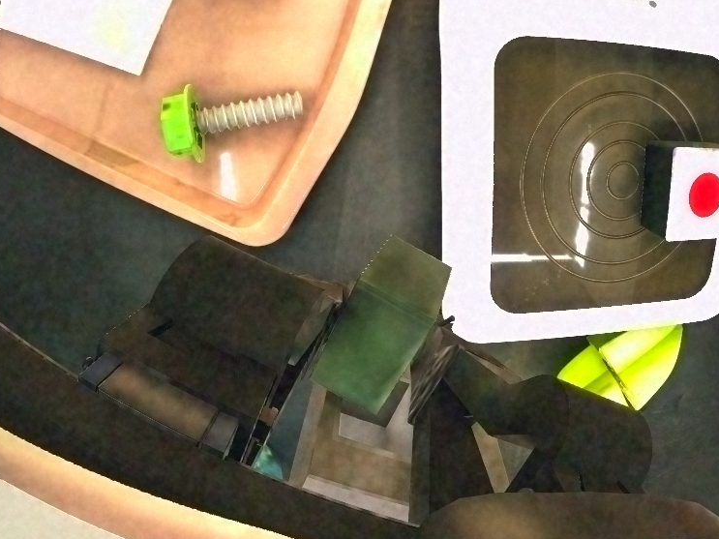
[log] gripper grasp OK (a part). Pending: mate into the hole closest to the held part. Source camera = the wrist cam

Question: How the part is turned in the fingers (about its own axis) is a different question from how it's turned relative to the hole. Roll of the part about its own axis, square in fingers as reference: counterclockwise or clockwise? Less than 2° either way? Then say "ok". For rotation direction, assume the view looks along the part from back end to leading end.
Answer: Clockwise
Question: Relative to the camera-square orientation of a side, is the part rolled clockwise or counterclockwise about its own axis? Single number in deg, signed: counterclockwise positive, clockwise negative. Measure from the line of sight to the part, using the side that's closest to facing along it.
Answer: 1
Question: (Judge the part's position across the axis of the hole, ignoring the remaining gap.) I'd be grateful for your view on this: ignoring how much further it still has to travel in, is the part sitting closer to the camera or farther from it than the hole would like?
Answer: farther
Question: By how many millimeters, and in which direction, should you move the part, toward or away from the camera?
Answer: 4.3 mm toward the camera
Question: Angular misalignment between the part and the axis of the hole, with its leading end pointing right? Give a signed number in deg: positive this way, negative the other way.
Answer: -4
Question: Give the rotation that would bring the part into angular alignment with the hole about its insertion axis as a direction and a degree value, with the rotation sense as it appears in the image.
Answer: anticlockwise 11 deg
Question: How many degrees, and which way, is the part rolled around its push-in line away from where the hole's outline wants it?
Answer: 11° clockwise.
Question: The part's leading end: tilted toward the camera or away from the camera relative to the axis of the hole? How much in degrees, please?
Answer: Away, 6°
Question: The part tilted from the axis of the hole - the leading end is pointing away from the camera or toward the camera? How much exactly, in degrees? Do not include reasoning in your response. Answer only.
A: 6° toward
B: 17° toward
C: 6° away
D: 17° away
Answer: C
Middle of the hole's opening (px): (378, 406)
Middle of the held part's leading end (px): (359, 365)
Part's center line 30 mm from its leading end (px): (400, 291)
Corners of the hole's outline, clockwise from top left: (348, 362), (410, 384), (415, 458), (337, 434)
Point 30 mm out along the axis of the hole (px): (417, 330)
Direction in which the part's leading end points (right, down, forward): [-0.44, 0.83, 0.35]
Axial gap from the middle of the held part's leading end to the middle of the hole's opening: 8.4 mm
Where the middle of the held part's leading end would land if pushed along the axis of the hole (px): (350, 384)
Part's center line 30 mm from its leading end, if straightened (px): (396, 284)
